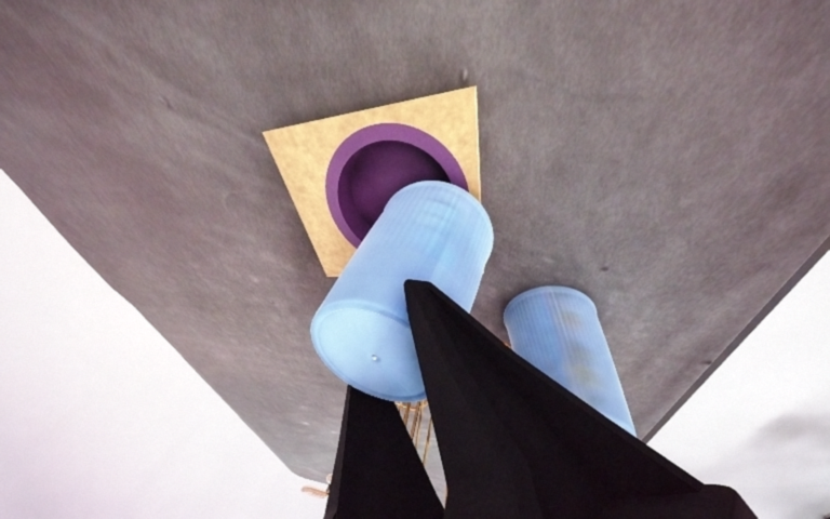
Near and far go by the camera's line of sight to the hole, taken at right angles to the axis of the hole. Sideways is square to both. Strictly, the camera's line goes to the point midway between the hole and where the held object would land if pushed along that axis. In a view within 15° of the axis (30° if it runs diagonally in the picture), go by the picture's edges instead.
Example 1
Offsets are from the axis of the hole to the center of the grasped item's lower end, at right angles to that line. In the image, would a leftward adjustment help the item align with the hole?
Yes
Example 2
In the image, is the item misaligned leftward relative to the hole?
No
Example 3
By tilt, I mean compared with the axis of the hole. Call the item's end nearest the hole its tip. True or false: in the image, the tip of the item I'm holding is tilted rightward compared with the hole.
True
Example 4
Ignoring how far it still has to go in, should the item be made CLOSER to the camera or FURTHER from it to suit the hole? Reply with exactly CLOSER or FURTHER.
CLOSER
